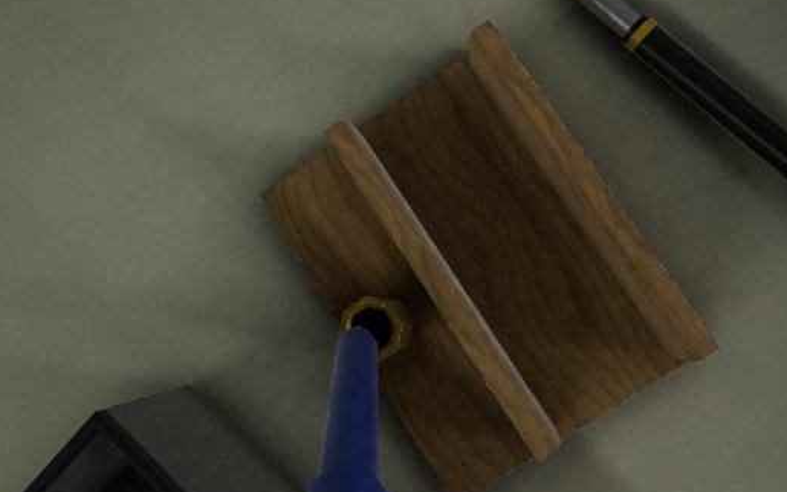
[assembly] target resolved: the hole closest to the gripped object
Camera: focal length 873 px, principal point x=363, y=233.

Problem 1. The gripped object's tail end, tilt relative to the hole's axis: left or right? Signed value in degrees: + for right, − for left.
8
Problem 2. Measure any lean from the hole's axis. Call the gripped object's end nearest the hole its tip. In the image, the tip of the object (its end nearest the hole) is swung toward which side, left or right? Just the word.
left
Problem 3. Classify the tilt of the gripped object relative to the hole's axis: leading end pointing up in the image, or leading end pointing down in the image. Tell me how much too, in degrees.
14° up
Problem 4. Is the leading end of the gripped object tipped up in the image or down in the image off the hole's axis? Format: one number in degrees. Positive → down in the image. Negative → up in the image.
-14
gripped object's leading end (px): x=357, y=329
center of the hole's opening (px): x=370, y=329
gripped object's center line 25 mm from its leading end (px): x=355, y=359
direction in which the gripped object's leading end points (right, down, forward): [0.01, -0.18, 0.98]
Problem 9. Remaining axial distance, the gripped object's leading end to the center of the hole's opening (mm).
Can't tell exactly when looking along the axis: roughly 0 to 11 mm. A side view would help.
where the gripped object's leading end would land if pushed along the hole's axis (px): x=358, y=329
